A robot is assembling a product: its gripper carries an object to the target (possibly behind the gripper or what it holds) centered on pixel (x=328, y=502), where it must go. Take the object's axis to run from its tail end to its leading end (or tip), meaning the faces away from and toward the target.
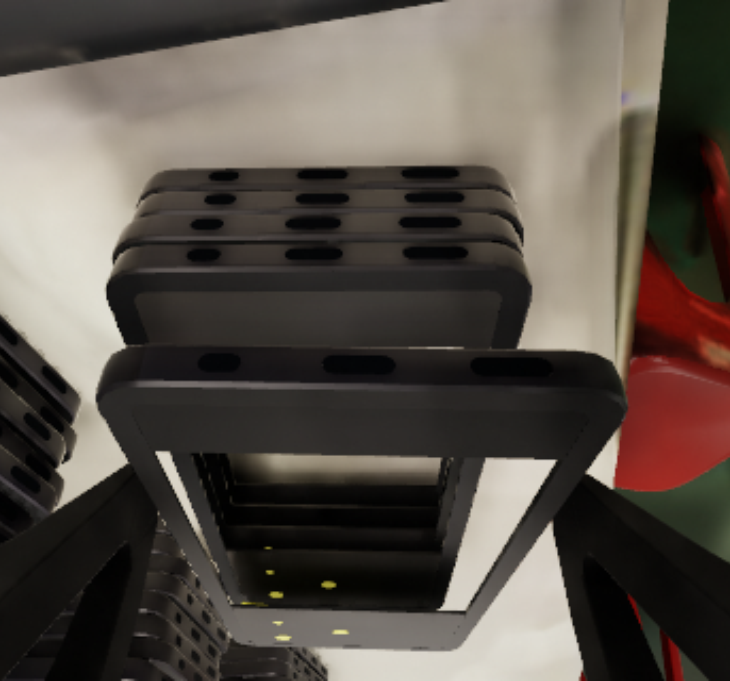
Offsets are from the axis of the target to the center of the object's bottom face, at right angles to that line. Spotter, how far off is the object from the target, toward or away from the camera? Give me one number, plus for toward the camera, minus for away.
+4.7 mm
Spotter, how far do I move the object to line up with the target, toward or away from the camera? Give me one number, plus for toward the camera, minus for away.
-4.7 mm
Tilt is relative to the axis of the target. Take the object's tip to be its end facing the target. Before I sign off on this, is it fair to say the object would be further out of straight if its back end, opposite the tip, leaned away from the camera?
Yes
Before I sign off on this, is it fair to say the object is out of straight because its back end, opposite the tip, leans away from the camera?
Yes
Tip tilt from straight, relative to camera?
5° toward the camera.
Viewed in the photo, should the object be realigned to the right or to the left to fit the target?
Left
